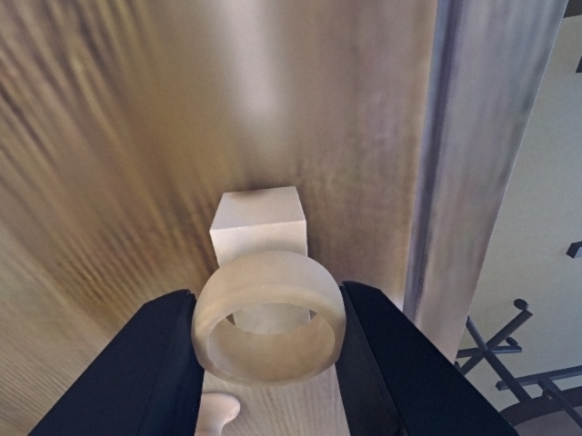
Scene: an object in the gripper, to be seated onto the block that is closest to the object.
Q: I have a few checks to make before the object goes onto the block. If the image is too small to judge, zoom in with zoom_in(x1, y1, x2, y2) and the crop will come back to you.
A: zoom_in(130, 70, 490, 430)
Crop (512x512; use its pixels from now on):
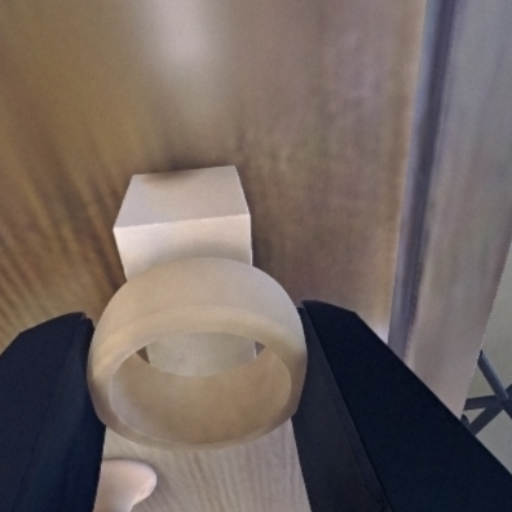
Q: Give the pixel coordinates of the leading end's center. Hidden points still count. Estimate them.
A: [201, 328]
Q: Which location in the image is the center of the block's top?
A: [197, 320]
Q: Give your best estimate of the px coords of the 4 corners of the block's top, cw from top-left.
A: [112, 228], [253, 214], [257, 384], [157, 397]
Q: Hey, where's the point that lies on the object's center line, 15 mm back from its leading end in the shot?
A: [202, 393]
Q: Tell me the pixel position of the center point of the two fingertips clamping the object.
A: [201, 345]
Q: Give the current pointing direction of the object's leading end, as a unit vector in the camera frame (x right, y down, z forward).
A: [-0.08, -0.49, 0.87]
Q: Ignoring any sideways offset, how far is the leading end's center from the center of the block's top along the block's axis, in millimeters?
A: 9.8 mm
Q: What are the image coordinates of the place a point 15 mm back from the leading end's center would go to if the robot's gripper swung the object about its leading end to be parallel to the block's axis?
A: [203, 393]
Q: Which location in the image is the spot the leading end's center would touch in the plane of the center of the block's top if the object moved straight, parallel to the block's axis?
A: [200, 296]
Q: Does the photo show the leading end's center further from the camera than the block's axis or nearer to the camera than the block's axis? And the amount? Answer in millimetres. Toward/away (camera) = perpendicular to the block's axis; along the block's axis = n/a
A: Nearer, 8.0 mm
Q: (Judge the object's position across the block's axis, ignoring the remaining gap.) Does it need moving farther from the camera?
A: Yes.
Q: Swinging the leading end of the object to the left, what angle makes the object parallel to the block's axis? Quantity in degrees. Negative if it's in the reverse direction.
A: +1.0
